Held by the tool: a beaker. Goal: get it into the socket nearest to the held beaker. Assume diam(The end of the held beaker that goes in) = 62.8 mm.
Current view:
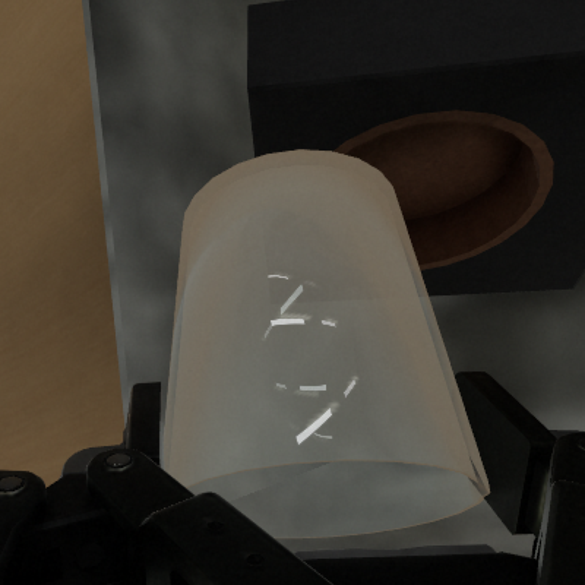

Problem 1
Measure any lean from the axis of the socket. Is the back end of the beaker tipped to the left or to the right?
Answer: right
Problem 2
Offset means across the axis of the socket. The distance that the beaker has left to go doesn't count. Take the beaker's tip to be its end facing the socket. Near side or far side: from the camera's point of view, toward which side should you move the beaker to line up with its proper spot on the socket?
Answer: Far side
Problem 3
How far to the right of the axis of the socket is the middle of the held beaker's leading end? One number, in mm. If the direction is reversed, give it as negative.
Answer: -36.4
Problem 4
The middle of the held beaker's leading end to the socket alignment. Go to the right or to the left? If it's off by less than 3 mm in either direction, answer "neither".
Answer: right
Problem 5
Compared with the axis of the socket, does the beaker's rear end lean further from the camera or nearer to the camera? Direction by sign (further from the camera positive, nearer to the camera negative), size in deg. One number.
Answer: 1
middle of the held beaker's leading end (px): (287,226)
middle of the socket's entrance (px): (417,204)
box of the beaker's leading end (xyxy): [181, 149, 398, 283]
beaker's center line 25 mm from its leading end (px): (295,301)
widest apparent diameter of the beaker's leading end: 218 px
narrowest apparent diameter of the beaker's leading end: 132 px
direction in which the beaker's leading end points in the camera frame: [-0.01, -0.90, 0.44]
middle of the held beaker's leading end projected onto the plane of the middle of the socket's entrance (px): (286,193)
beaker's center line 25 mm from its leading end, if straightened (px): (289,301)
